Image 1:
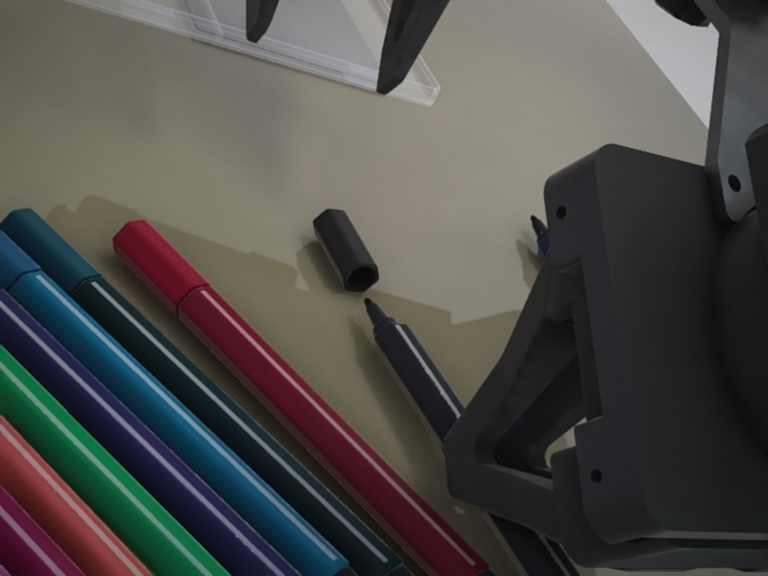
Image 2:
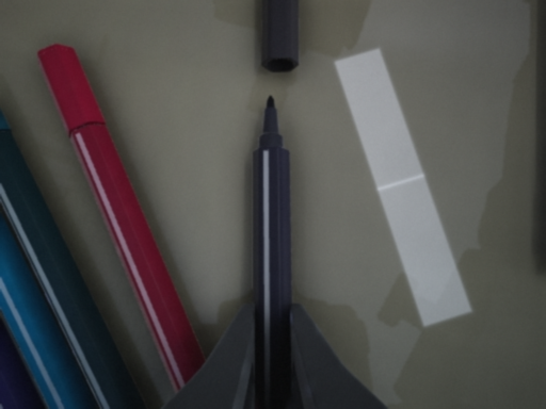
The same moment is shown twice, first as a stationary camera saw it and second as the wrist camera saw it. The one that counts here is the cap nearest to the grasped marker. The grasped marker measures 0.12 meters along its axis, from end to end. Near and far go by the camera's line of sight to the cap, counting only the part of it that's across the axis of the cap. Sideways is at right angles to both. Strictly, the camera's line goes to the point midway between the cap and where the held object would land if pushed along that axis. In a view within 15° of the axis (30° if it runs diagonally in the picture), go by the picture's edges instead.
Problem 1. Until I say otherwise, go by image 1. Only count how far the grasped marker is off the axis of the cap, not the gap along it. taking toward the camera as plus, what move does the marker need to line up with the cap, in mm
-2.3 mm
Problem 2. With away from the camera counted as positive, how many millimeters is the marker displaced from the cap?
-2.3 mm
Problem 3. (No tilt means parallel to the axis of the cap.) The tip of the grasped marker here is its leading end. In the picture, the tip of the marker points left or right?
left
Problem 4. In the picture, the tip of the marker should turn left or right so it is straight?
right
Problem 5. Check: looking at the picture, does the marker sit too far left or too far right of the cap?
Too far left
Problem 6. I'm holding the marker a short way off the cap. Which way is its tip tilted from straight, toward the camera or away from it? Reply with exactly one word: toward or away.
away
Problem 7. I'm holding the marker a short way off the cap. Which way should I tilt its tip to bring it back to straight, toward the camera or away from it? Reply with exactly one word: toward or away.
toward
